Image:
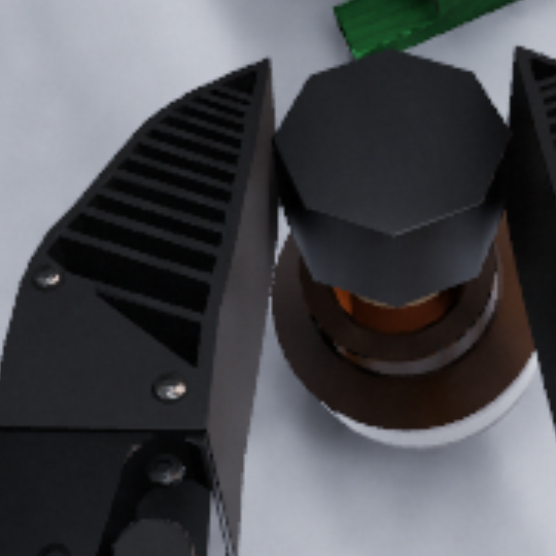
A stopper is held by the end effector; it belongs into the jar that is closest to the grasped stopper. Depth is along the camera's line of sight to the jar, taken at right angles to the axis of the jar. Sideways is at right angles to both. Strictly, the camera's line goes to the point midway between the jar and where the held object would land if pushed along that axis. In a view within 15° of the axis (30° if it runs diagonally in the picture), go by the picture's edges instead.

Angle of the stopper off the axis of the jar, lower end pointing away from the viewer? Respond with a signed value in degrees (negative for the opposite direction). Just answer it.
-14
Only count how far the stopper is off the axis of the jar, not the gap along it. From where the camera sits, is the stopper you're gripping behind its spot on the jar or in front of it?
In front
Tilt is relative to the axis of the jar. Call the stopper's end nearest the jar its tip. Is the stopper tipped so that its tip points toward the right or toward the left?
Its tip points toward the left.
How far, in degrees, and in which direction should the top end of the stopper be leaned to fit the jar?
10° to the left
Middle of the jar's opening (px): (396, 264)
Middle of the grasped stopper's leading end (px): (395, 254)
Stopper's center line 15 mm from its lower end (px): (394, 197)
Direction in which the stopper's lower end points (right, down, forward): [-0.06, 0.60, 0.80]
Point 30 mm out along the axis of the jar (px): (374, 210)
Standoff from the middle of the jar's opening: 19.8 mm
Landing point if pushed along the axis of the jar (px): (408, 286)
